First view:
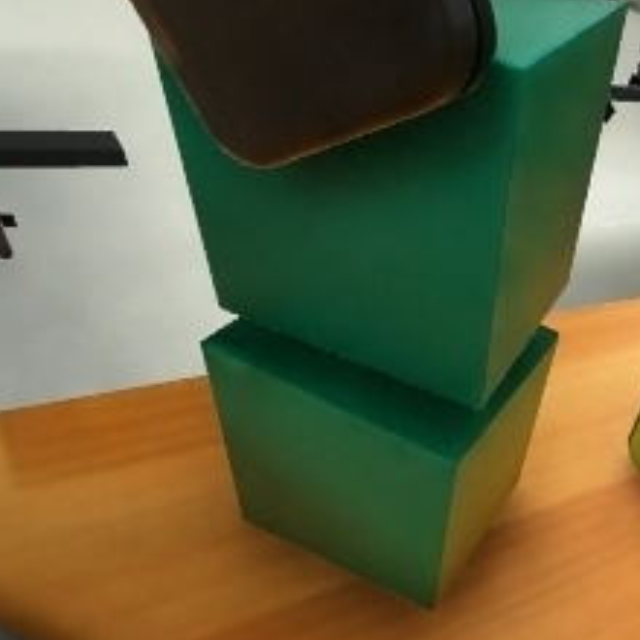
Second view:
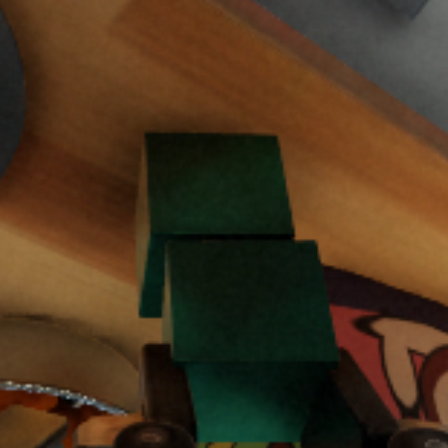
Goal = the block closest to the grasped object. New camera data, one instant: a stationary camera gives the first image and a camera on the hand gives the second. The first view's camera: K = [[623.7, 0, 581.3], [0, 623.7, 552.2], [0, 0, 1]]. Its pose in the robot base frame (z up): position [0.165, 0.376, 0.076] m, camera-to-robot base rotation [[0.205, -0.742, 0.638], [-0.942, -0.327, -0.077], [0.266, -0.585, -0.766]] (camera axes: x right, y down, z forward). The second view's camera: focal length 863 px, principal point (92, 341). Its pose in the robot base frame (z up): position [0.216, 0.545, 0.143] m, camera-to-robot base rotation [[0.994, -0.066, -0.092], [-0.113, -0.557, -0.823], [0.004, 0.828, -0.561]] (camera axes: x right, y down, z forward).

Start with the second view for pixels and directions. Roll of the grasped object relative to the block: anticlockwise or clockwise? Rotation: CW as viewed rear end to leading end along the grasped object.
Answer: Anticlockwise
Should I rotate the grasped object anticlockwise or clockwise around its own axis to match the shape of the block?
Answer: Clockwise
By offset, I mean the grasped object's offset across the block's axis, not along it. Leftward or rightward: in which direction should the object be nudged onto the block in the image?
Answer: Leftward
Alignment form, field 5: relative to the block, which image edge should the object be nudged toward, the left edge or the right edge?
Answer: Left edge
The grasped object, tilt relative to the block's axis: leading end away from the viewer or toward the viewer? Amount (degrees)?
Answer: Away, 2.5 deg
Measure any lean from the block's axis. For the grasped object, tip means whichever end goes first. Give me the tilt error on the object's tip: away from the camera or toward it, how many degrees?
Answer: Away from the camera, 2.5°
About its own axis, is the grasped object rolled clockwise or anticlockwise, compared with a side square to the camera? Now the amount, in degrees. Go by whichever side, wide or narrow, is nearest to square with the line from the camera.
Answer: Clockwise, 10.5 deg
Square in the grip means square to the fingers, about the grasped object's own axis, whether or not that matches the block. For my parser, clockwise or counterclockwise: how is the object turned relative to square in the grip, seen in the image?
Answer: counterclockwise
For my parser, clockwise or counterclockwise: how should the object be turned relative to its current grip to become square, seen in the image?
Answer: clockwise
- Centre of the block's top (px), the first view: (402, 335)
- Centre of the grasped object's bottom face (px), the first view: (415, 295)
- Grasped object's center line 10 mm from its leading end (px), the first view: (416, 208)
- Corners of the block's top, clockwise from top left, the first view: (194, 340), (360, 235), (562, 331), (456, 466)
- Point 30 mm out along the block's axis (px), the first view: (419, 11)
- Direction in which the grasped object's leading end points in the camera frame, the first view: [-0.22, 0.59, 0.77]
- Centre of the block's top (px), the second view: (212, 279)
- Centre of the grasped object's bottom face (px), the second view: (234, 287)
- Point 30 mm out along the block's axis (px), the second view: (225, 401)
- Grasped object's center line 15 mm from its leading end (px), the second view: (240, 344)
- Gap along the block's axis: 2.7 mm
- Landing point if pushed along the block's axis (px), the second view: (232, 277)
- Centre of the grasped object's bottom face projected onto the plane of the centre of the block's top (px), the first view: (413, 315)
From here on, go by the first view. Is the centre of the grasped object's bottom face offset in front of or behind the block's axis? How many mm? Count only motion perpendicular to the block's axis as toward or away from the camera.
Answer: Behind, 4.2 mm
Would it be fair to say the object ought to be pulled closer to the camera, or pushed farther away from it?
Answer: pulled
